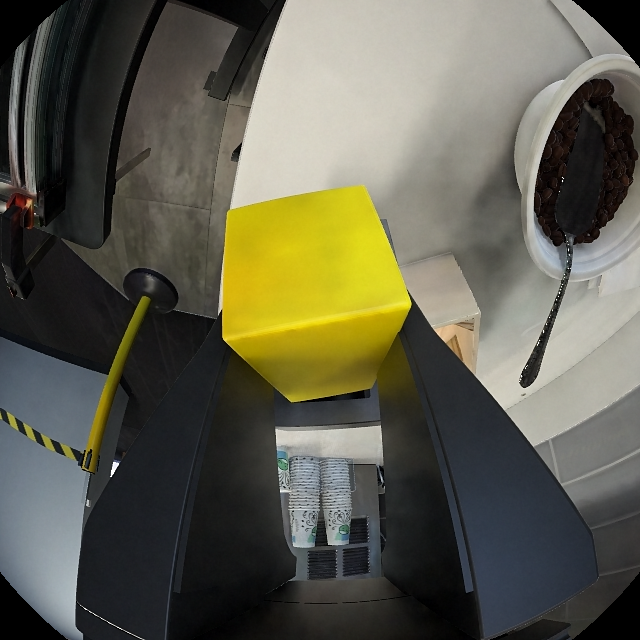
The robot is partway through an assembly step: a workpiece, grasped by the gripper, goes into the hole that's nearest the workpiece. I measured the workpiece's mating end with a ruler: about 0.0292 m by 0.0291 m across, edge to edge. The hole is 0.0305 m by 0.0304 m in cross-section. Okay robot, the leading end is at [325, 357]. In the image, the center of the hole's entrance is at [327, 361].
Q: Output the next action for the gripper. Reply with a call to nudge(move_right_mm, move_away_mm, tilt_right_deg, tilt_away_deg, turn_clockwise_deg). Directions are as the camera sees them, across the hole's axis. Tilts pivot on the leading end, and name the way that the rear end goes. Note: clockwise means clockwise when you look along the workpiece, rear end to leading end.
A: nudge(0.5, 0.2, 0, -1, 6)
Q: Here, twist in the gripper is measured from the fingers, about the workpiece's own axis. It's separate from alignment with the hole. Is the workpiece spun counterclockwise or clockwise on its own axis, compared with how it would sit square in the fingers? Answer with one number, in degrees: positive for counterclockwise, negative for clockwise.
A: 7
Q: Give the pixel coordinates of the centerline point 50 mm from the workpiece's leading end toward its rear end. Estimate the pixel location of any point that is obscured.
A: [307, 280]
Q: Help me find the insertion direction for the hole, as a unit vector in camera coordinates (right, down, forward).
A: [0.09, 0.41, 0.91]
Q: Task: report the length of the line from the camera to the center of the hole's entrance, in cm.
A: 10.8 cm
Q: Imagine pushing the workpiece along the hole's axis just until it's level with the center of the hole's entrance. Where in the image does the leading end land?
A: [326, 362]
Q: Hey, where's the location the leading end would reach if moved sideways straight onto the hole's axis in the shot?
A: [326, 356]
